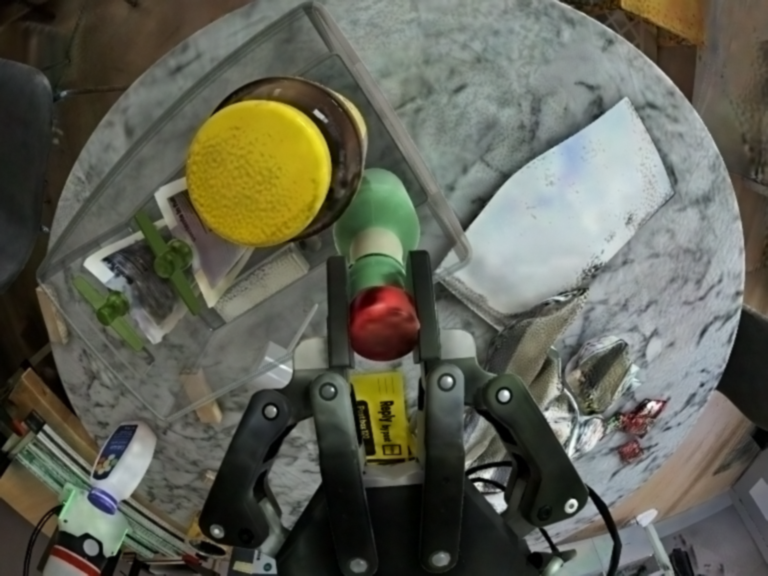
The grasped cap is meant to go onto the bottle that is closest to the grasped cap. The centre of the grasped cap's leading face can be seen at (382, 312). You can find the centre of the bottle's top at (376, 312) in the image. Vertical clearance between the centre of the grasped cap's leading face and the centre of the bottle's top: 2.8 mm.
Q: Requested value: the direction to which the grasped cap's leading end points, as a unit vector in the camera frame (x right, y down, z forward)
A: [-0.04, -0.61, 0.79]
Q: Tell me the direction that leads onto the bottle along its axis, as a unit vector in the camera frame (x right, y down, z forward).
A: [-0.03, -0.46, 0.89]
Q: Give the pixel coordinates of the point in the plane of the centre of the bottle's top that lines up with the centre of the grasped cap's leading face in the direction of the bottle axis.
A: (382, 308)
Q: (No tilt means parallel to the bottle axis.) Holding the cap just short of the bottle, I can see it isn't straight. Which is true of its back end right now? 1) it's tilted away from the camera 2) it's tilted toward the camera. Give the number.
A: 1
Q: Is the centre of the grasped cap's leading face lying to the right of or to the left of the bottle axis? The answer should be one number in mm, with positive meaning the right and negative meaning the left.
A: 2.0
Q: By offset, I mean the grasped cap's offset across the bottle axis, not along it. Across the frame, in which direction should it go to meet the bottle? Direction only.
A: left
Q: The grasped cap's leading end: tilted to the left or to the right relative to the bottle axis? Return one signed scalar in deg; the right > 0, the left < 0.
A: -0.7
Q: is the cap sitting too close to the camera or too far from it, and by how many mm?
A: too close to the camera, 1.7 mm
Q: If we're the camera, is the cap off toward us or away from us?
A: toward us
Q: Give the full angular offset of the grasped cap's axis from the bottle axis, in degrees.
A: 10.5°
